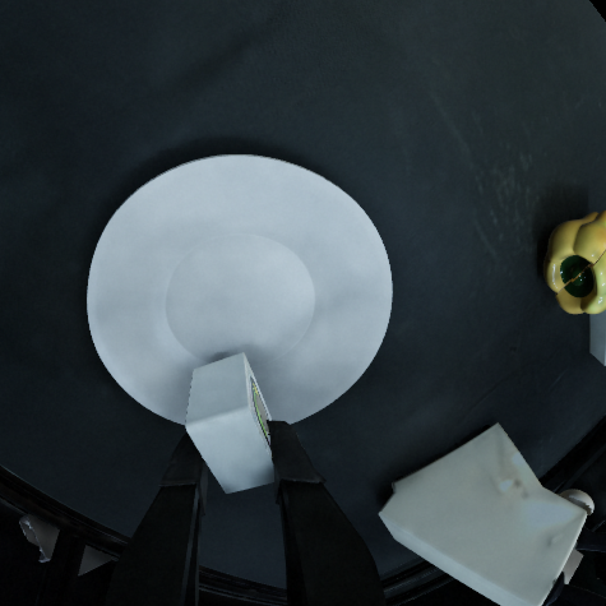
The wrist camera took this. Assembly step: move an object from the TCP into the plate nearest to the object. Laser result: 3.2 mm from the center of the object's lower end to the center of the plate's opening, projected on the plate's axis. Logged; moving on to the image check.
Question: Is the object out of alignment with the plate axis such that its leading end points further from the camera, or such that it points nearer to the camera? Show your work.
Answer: Leading end at [234, 394]
30 mm back along its center line: [236, 443]
If it were straight, that would be at [238, 449]
The difference has a component of 5.3 px nearer to the camera
At about 1.77 px/mm, that's 5.3 / 1.77 = 3.0 mm
Its tail end leans asin(3.0 / 30) = 6° that way, so its leading end points further from the camera
Final answer: Further
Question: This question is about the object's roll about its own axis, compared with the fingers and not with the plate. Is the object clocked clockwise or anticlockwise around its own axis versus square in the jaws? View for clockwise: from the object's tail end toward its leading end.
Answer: Anticlockwise
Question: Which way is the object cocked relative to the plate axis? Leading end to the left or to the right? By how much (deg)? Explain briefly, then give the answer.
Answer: Leading end at [234, 394]
30 mm back along its center line: [236, 443]
If it were straight, that would be at [238, 449]
The difference has a component of 1.2 px to the left
At about 2.84 px/mm, that's 1.2 / 2.84 = 0.4 mm
Its tail end leans asin(0.4 / 30) = 1° that way, so its leading end points to the right
Final answer: Right, 1 deg
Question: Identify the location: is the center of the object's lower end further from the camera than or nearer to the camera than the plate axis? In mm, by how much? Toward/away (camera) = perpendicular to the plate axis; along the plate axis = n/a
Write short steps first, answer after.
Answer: Leading end at [234, 394], plate at [242, 322]
Gap along the axis ≈ 3.2 mm
Pushed straight in, it lands at [234, 389]
Its miss has a component of 65.6 px further from the camera
Scale that way ≈ 2.02 px/mm
Offset = 65.6 / 2.02 = 32.5 mm
Final answer: Further, 32.5 mm
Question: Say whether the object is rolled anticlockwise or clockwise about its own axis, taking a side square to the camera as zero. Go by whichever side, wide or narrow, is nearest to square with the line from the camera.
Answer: Anticlockwise
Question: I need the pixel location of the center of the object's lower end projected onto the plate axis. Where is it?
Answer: [243, 327]
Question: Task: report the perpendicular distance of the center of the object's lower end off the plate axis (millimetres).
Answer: 33.1 mm
